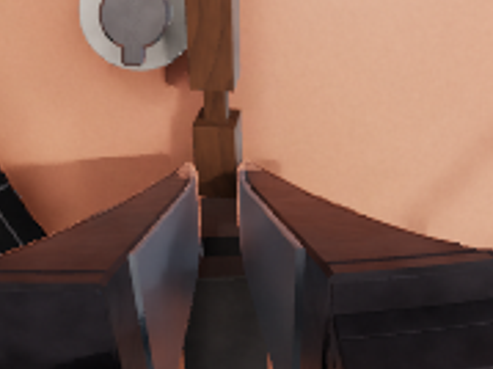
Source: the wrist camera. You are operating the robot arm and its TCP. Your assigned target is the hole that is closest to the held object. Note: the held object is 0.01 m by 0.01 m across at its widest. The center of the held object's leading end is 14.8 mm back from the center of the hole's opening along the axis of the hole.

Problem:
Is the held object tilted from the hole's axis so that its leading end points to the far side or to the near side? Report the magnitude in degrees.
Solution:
13° to the far side
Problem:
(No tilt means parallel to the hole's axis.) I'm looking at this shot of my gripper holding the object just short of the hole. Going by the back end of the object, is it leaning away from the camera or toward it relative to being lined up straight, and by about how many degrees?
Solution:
Toward the camera, 13°
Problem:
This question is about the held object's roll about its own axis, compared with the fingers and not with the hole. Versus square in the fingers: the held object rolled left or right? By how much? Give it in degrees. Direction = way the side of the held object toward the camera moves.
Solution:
Unclear from this view: somewhere between 28° left and 5° right. I'd look again from closer, or from another side.
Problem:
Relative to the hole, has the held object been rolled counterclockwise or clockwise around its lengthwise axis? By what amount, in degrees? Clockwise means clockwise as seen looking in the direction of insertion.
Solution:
Hard to tell from this view: somewhere between 14° clockwise and 18° counterclockwise. I'd look again from closer, or from another side.
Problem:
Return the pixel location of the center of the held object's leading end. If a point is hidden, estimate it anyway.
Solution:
(220, 186)
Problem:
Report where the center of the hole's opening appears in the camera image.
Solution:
(223, 246)
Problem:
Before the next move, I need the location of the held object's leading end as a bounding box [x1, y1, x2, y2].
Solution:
[196, 174, 243, 200]
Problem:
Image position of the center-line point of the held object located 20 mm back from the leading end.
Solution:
(217, 115)
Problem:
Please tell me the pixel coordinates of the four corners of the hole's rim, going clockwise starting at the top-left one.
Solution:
(202, 237), (244, 235), (245, 255), (200, 257)
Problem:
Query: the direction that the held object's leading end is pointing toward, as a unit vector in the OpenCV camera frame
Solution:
[0.01, 0.88, 0.47]
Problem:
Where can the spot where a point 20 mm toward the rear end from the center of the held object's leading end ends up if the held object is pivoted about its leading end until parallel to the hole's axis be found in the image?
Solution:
(216, 108)
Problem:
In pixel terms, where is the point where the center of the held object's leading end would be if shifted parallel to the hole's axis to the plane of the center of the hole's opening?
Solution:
(223, 240)
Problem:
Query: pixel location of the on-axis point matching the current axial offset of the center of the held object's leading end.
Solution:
(220, 192)
